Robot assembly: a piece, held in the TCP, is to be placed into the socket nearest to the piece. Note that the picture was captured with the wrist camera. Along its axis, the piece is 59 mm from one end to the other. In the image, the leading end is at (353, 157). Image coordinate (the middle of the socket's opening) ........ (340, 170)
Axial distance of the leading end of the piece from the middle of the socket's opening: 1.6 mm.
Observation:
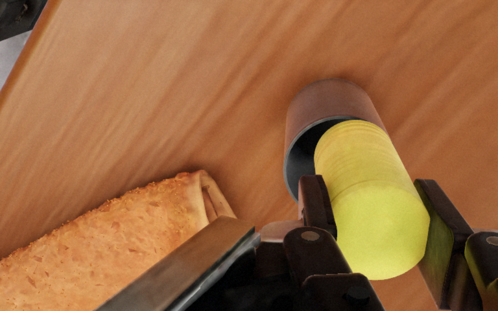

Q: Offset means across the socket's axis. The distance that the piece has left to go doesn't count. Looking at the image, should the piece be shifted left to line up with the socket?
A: Yes
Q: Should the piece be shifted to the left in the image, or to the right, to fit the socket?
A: It should be shifted to the left.
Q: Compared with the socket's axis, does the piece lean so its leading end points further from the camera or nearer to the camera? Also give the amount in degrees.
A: Further, 1°
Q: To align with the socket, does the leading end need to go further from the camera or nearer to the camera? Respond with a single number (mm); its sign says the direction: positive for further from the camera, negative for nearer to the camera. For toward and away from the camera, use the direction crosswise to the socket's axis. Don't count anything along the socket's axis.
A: 4.8
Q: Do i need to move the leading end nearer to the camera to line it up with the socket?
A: No
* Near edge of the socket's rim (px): (328, 120)
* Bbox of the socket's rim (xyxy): [286, 119, 395, 218]
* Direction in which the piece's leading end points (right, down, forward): [0.07, -0.36, 0.93]
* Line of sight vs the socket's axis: 24°
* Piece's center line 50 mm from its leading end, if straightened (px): (371, 220)
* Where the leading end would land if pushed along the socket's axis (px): (353, 155)
